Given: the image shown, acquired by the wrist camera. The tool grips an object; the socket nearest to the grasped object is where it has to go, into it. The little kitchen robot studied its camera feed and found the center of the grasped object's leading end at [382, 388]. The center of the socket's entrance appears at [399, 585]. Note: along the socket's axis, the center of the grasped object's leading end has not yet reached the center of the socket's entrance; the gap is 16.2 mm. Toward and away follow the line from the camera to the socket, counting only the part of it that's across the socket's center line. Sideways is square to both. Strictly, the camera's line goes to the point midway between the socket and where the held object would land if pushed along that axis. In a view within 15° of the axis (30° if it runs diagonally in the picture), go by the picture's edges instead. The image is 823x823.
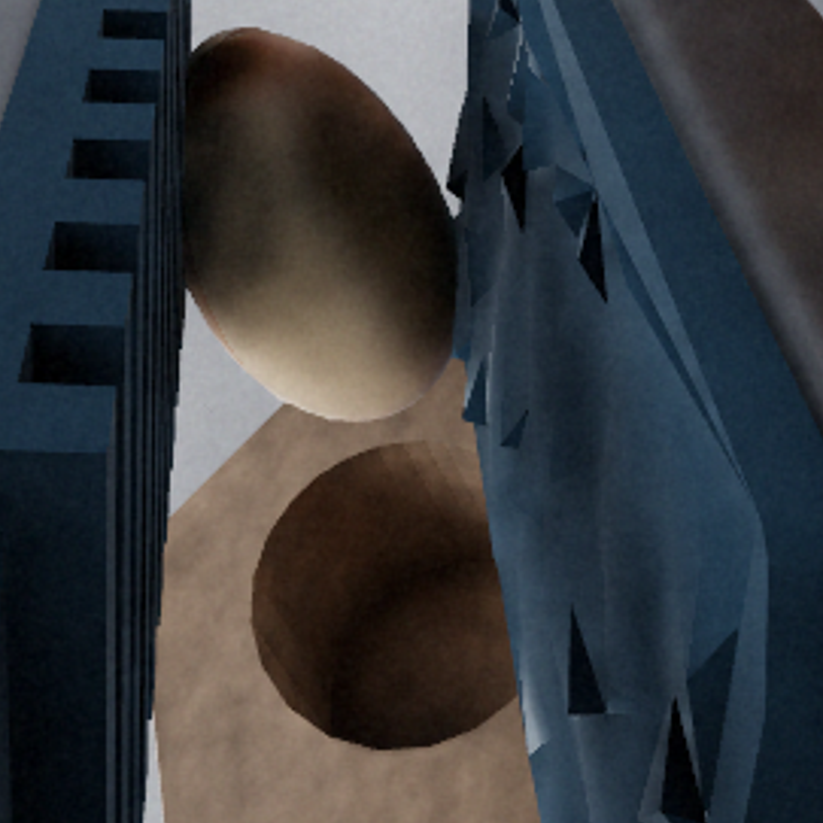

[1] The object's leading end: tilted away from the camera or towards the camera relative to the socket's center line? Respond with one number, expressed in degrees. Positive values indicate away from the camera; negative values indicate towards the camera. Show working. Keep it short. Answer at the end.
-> Leading end at [382, 388]
20 mm back along its center line: [227, 48]
If it were straight, that would be at [219, 90]
The difference has a component of 36.9 px away from the camera
At about 14.29 px/mm, that's 36.9 / 14.29 = 2.6 mm
Its rear end leans asin(2.6 / 20) = 7° that way, so its leading end points towards the camera
Answer: -7
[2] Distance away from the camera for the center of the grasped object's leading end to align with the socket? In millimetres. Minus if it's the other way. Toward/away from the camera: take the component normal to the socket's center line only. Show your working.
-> Leading end at [382, 388], socket at [399, 585]
Gap along the axis ≈ 16.2 mm
Pushed straight in, it lands at [485, 577]
Its miss has a component of 40.2 px towards the camera
Scale that way ≈ 16.91 px/mm
Offset = 40.2 / 16.91 = 2.4 mm
Answer: 2.4
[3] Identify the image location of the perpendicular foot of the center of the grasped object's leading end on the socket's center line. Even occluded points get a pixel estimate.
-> [288, 400]
